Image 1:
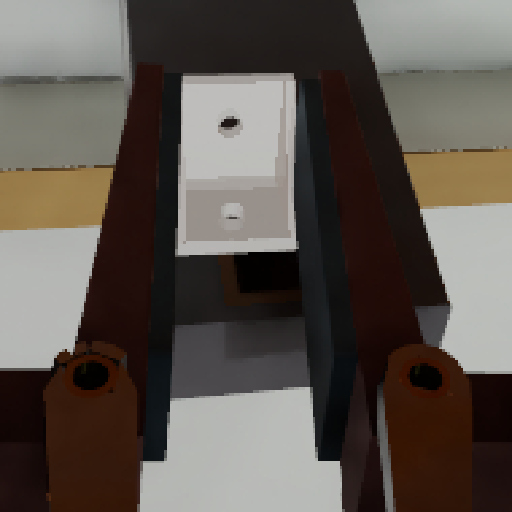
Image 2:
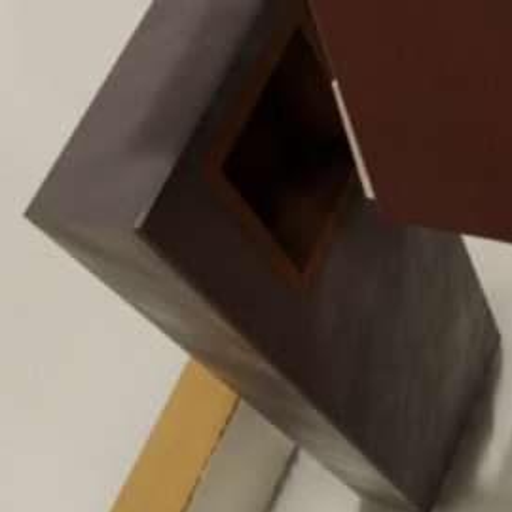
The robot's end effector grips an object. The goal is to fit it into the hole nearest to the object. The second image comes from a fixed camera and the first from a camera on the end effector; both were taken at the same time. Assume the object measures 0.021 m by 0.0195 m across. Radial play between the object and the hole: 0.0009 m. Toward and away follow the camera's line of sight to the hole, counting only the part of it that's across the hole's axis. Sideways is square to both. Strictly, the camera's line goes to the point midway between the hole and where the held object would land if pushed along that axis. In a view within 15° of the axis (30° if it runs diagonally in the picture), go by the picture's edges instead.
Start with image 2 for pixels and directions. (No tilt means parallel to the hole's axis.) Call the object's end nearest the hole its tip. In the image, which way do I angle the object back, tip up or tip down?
Tip down
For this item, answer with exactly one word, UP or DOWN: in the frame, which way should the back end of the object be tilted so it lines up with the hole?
UP
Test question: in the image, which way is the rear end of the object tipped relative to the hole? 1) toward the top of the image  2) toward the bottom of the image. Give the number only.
2
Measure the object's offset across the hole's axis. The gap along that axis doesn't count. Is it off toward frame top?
Yes
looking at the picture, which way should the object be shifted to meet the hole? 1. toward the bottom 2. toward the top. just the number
1
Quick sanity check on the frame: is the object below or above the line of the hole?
Above
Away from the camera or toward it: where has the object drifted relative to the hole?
Away from it
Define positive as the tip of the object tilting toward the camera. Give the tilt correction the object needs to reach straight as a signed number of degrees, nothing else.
-6.9
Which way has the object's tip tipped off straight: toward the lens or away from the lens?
Toward the lens, by 6.9°.
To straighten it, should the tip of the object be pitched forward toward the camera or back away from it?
The tip should be pitched back away from the camera.
